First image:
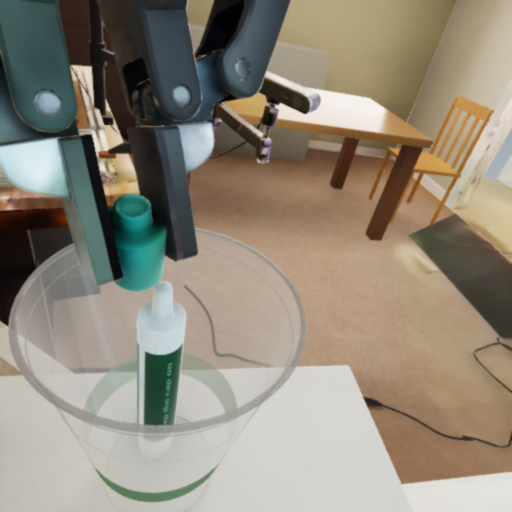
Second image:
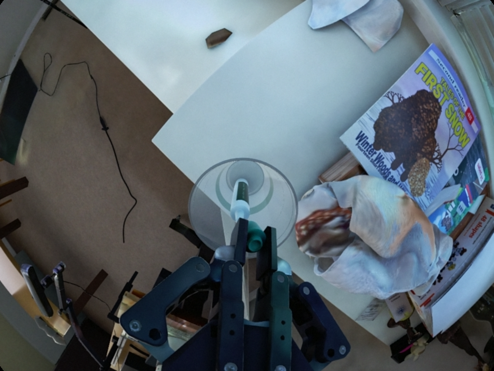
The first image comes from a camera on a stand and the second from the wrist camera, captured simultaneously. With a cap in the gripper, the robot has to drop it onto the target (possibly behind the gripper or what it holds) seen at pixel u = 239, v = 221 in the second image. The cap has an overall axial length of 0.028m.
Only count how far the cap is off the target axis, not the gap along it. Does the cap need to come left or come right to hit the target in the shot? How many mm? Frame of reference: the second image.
Left, 8.1 mm
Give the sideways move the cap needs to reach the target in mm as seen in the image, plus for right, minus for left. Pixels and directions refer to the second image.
-8.1 mm
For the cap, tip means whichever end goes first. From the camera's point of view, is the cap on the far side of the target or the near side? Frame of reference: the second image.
The far side
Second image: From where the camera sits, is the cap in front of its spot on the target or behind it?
behind
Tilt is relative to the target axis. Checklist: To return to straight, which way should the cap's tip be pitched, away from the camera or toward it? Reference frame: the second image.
The tip should be pitched 8° toward the camera.
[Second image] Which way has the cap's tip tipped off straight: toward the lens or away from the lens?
Away from the lens, by 8°.
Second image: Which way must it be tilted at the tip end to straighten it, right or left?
right
